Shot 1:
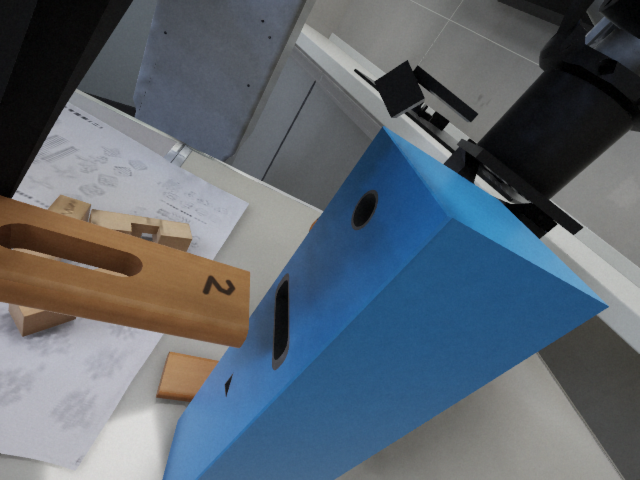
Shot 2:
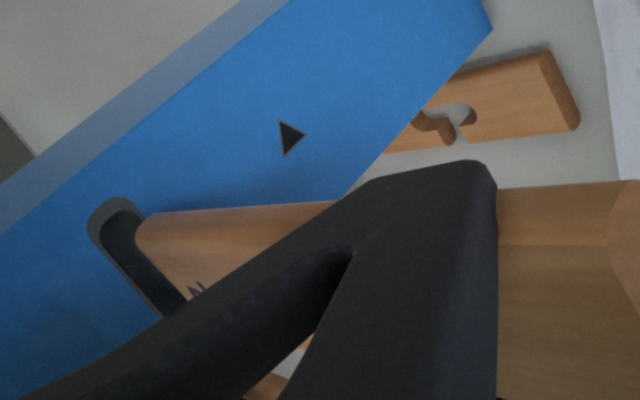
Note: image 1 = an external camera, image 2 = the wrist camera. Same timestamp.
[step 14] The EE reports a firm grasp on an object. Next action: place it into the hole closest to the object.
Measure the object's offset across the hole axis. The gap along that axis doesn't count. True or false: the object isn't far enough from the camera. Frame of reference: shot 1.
False
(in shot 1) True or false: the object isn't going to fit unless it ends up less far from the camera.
True
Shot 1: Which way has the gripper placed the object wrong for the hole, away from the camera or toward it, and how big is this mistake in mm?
Away from the camera, 2 mm.
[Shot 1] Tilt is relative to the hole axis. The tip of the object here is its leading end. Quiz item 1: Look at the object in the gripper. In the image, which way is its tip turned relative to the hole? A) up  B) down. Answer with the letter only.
A
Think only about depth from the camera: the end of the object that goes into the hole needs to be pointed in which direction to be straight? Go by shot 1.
Toward the camera
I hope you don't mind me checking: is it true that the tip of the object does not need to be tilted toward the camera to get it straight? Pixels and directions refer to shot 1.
No
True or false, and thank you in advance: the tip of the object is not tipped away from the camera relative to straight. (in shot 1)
False
